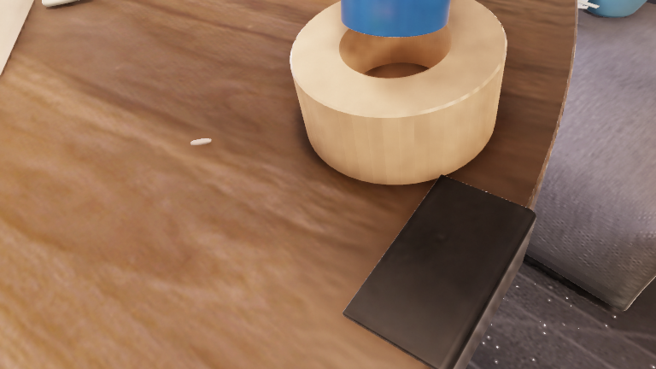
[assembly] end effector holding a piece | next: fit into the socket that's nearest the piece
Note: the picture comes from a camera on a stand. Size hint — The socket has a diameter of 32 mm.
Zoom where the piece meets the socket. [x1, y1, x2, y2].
[280, 0, 470, 190]
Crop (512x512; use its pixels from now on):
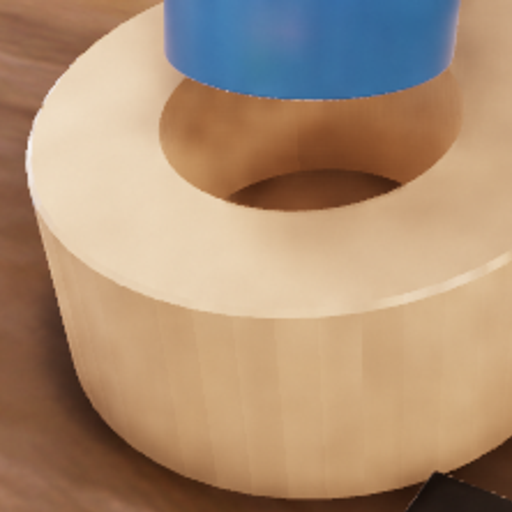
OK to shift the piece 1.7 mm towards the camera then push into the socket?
No. Tilt the piece's top 6.2° left and 14.5° towards the camera, pivoting on its lower end. Then make that move, and guide it straight in.
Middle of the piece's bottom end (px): x=307, y=50
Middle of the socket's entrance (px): x=308, y=113
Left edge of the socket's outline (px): x=158, y=127
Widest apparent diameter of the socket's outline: 307 px
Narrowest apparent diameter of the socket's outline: 180 px
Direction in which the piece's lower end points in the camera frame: [0.02, 0.80, 0.60]
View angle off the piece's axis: 72.1°
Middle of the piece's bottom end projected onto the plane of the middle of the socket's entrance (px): x=309, y=103
